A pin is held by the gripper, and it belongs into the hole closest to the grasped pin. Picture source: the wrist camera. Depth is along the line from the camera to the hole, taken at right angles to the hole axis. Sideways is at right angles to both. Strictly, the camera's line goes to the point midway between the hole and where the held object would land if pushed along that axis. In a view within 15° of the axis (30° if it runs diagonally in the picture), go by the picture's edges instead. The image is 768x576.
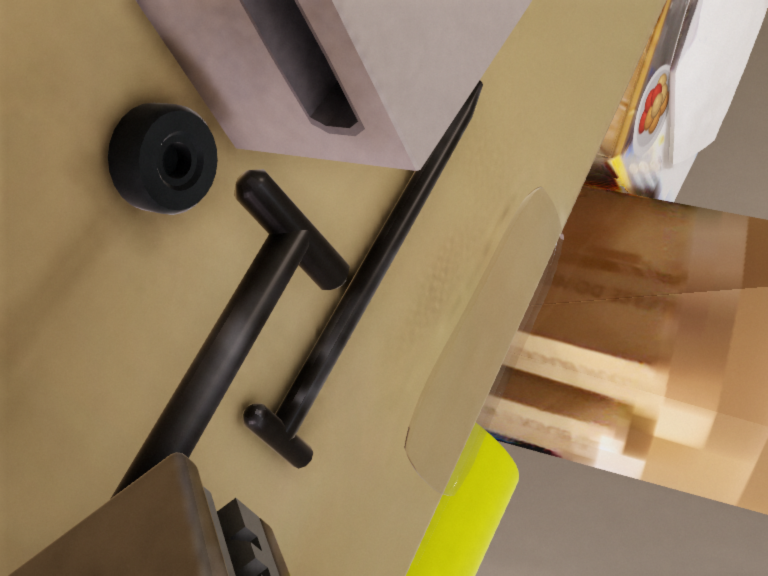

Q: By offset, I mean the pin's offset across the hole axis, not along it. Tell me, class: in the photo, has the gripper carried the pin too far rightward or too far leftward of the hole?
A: It has carried it too far rightward.

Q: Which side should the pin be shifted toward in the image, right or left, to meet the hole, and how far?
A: Left, 12.1 mm

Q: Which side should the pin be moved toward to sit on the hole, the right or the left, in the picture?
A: left

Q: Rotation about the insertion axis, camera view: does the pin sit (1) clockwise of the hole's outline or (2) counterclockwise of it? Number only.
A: 2

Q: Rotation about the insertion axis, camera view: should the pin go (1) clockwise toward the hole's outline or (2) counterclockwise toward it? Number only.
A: 1

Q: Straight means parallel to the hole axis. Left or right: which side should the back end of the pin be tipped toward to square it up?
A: Left

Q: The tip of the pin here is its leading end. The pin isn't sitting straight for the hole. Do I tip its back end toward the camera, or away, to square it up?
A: Away

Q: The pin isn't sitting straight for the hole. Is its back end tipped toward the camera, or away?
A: Toward

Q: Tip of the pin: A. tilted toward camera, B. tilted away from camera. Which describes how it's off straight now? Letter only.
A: B

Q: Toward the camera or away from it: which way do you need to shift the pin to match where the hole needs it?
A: Toward

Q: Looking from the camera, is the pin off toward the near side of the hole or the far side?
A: Far side
